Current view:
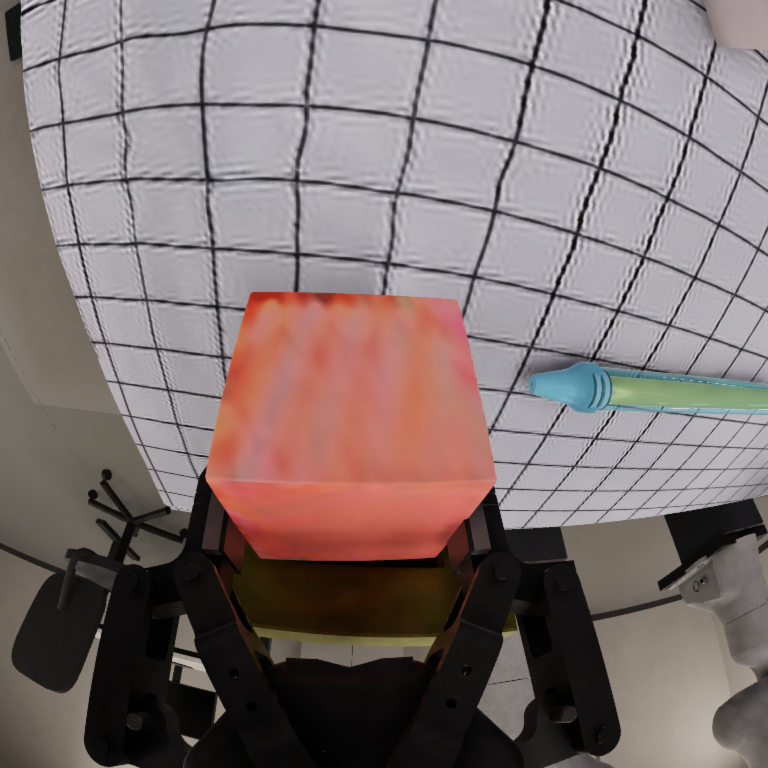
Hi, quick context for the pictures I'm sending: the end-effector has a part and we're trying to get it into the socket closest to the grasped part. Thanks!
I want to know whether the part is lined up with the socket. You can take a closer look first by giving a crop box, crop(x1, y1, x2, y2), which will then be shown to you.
crop(150, 270, 580, 700)
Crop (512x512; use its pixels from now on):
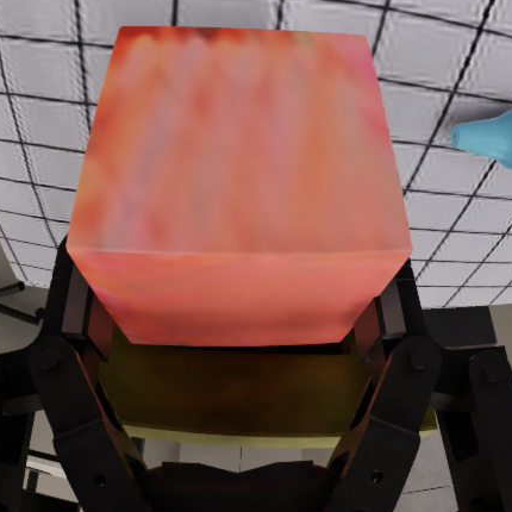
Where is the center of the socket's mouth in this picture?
[246, 261]
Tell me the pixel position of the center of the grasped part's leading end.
[232, 252]
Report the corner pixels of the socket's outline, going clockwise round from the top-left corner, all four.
[162, 182], [339, 193], [355, 354], [130, 342]
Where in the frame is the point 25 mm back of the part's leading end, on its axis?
[233, 216]
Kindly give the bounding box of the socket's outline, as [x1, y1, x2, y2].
[130, 182, 355, 354]
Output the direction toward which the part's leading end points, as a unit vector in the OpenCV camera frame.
[-0.10, 0.65, 0.76]
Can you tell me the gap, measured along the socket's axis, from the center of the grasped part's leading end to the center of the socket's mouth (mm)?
6.0 mm
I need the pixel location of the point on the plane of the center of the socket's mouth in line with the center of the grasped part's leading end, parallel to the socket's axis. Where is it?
[232, 261]
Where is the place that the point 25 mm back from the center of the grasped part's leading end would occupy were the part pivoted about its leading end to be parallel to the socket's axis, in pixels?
[232, 208]
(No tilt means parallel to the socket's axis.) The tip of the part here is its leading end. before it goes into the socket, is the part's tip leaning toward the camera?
no
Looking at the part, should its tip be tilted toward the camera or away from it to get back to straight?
toward
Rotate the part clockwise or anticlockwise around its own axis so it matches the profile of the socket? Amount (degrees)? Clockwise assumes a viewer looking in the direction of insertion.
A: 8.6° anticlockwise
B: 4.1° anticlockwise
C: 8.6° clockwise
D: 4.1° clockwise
D
